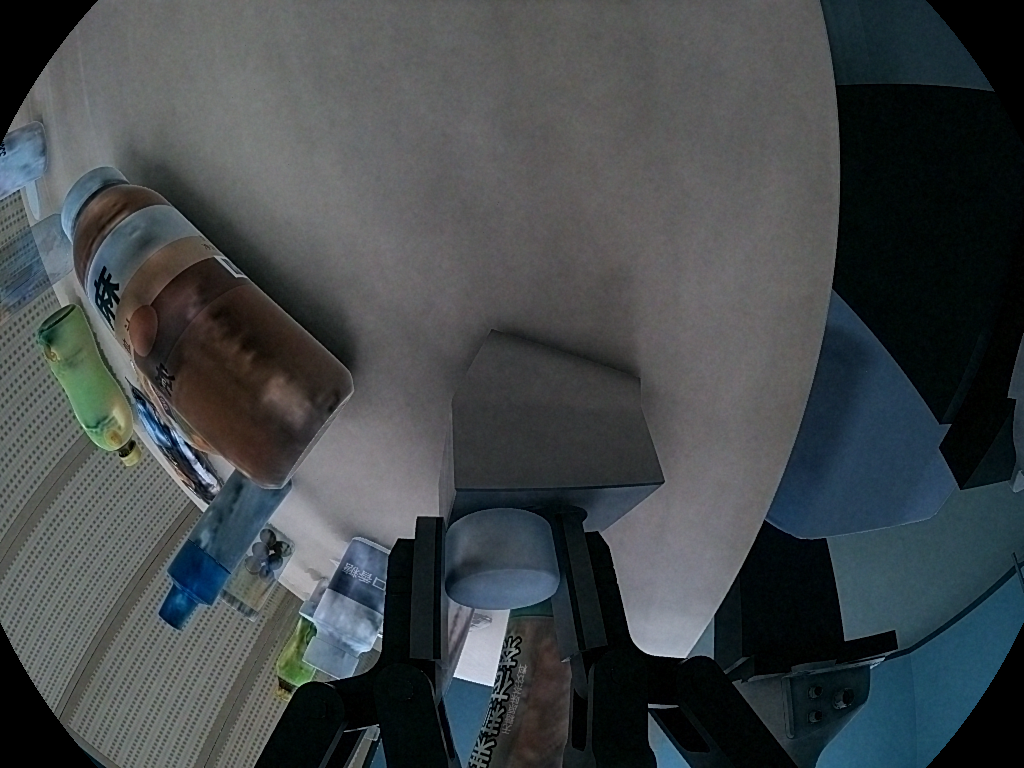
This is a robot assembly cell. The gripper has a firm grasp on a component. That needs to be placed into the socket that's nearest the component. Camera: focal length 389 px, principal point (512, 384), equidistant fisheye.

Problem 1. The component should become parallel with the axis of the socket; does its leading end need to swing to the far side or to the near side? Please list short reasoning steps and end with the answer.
Leading end at (498, 536)
10 mm back along its center line: (501, 568)
If it were straight, that would be at (502, 571)
The difference has a component of 1.8 px to the near side
At about 0.7 px/mm, that's 1.8 / 0.7 = 2.6 mm
Its rear end leans asin(2.6 / 10) = 15° that way, so its leading end points to the far side
Final answer: near side

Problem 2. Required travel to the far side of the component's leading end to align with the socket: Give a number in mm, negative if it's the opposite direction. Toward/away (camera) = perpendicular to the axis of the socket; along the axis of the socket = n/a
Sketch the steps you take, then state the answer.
Leading end at (498, 536), socket at (532, 524)
Gap along the axis ≈ 4.5 mm
Pushed straight in, it lands at (497, 521)
Its miss has a component of 7.0 px to the near side
Scale that way ≈ 1.01 px/mm
Offset = 7.0 / 1.01 = 6.9 mm
Final answer: 6.9

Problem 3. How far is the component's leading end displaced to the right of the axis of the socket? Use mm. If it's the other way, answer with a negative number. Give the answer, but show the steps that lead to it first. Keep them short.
Leading end at (498, 536), socket at (532, 524)
Gap along the axis ≈ 4.5 mm
Pushed straight in, it lands at (497, 521)
Its miss has a component of 34.1 px left
Scale that way ≈ 3.46 px/mm
Offset = 34.1 / 3.46 = 9.9 mm
Final answer: -9.9
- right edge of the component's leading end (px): (551, 530)
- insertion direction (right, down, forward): [-0.11, -0.79, 0.61]
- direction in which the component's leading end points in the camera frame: [-0.09, -0.60, 0.80]
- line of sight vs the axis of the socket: 73 deg
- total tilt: 15 deg
